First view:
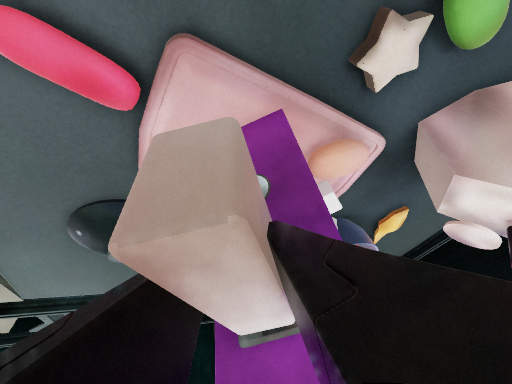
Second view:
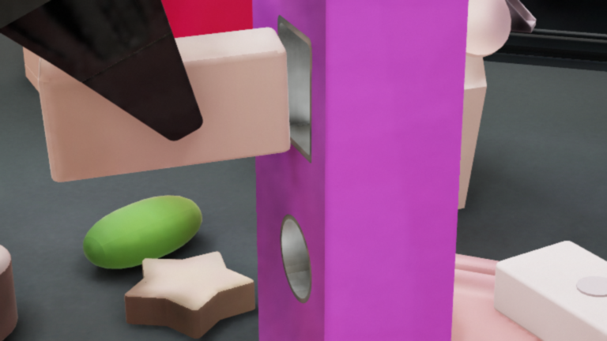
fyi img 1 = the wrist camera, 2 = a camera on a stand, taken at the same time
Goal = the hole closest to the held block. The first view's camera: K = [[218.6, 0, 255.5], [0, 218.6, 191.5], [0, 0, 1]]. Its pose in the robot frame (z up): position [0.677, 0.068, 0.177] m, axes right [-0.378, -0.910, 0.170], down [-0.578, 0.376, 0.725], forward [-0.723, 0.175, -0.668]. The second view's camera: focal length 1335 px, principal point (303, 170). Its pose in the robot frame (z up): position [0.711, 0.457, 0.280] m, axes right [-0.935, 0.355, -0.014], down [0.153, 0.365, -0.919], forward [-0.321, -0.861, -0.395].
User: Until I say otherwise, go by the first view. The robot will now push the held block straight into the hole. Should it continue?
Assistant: Not yet. Swing the held block's rear end 8.5° left and 3.9° toward the bottom of the picture, pivoting on its leading end. Then guide it straight in.
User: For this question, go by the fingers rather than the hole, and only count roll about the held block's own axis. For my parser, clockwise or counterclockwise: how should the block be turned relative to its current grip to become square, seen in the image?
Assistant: counterclockwise
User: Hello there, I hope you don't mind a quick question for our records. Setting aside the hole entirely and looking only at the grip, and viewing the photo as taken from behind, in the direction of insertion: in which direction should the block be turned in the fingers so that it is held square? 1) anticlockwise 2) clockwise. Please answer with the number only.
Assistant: 1
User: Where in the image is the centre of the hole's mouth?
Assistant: (264, 288)
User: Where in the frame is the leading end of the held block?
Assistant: (262, 287)
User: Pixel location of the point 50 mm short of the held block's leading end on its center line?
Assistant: (222, 223)
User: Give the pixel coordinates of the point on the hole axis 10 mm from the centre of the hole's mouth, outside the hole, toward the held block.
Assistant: (256, 281)
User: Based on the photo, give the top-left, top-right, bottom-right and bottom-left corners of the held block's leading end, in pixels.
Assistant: (235, 257), (280, 247), (297, 325), (240, 336)
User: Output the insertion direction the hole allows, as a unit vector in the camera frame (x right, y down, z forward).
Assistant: [0.38, 0.58, 0.72]
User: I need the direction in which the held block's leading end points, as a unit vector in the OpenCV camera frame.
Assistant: [0.24, 0.66, 0.71]
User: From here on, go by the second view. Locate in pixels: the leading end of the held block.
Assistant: (284, 88)
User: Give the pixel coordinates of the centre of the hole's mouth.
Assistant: (294, 88)
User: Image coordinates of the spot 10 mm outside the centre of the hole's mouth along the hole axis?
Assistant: (263, 92)
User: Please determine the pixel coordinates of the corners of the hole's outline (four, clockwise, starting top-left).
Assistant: (279, 19), (309, 46), (309, 158), (280, 126)
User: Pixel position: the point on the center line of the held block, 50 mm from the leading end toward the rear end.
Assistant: (118, 108)
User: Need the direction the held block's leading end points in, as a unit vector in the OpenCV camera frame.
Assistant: [0.98, -0.13, 0.17]
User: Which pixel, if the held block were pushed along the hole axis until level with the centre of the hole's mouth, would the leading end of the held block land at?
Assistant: (294, 86)
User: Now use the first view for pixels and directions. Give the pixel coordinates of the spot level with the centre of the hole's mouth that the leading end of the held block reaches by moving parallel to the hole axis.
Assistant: (264, 289)
